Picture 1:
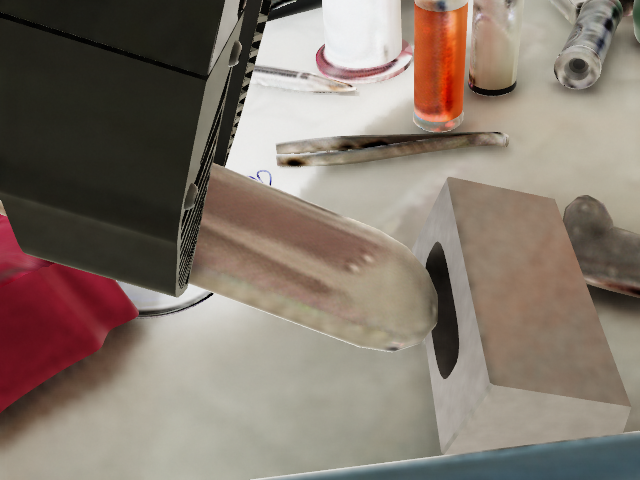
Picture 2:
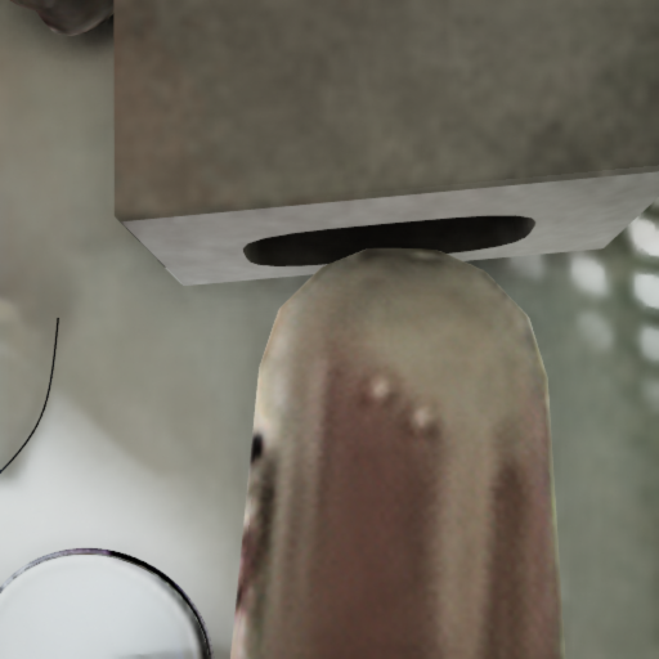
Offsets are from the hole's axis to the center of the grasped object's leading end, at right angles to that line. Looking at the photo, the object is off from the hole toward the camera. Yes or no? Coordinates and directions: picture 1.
Yes
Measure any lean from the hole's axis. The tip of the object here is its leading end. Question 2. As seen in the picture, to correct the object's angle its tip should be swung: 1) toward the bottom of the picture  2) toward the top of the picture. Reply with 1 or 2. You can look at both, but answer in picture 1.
2
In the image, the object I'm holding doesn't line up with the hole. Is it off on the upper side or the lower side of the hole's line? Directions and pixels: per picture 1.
lower
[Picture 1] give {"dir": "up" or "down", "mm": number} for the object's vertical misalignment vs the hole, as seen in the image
{"dir": "down", "mm": 1.1}
